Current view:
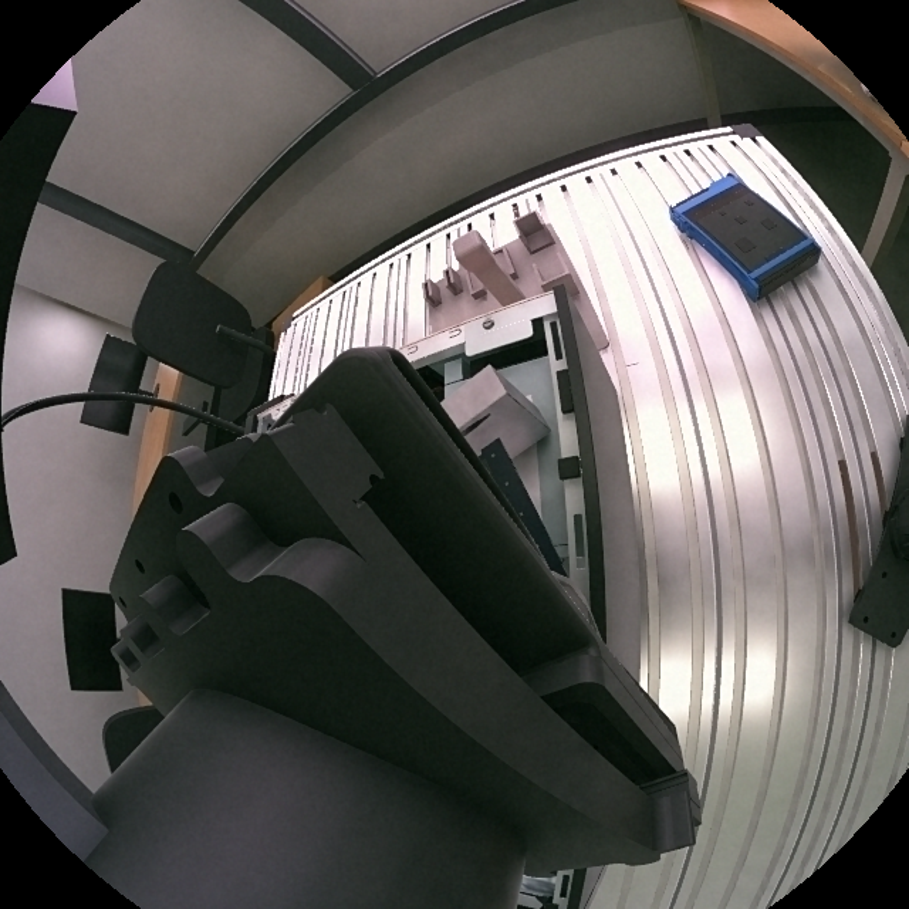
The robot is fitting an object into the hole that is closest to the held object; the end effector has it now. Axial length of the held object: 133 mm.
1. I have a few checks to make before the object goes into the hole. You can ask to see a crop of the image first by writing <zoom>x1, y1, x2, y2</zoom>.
<zoom>400, 350, 550, 500</zoom>
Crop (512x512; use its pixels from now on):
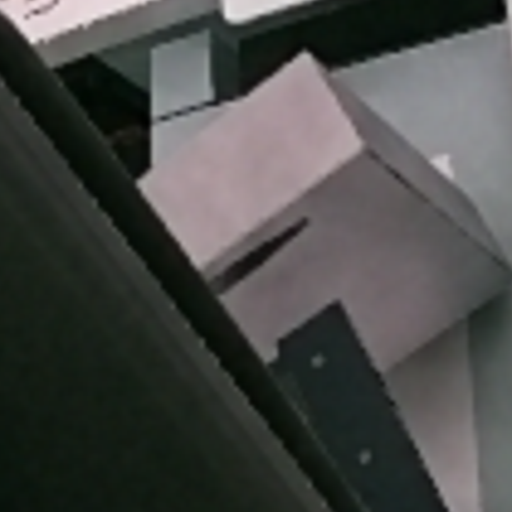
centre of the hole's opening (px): (217, 286)
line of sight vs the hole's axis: 60 degrees
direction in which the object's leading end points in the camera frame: [-0.35, -0.81, 0.47]
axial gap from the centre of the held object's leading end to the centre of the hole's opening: 10.9 mm
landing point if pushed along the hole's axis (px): (217, 298)
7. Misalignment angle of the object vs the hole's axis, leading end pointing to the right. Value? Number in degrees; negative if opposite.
1
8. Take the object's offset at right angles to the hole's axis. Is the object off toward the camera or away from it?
away
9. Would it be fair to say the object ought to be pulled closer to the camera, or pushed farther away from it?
pulled
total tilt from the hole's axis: 1 degree
